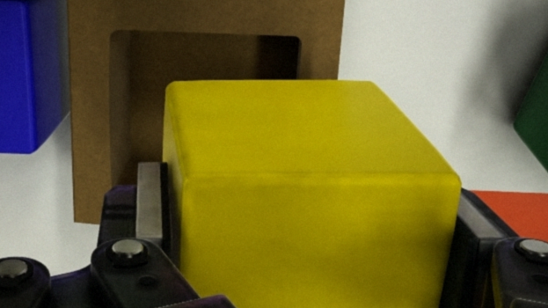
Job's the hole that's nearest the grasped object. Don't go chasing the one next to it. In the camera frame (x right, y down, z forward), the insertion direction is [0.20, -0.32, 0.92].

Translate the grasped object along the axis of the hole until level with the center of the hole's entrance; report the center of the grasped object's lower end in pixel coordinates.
(266, 124)
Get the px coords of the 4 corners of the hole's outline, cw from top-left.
(108, 27), (302, 36), (288, 213), (110, 197)
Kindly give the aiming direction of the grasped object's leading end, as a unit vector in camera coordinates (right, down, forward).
[0.01, -0.39, 0.92]
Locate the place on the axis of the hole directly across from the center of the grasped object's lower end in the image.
(184, 167)
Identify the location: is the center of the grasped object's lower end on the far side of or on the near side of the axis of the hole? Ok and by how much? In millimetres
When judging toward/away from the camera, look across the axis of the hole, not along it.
near side, 4 mm
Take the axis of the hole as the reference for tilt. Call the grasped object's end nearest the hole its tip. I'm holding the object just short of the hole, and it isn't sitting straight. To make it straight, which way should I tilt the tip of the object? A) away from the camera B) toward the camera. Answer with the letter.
A
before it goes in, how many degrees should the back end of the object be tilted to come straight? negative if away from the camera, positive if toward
+2°
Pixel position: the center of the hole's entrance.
(200, 122)
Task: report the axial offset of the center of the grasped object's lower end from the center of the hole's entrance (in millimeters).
33 mm
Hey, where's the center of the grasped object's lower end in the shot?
(262, 170)
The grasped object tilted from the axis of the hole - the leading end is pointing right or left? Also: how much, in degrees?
left, 12 degrees
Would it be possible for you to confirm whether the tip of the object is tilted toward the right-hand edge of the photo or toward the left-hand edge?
It is tilted toward the left-hand edge.
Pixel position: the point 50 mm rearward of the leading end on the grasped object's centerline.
(304, 296)
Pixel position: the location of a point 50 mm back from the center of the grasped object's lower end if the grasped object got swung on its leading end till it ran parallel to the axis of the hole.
(252, 279)
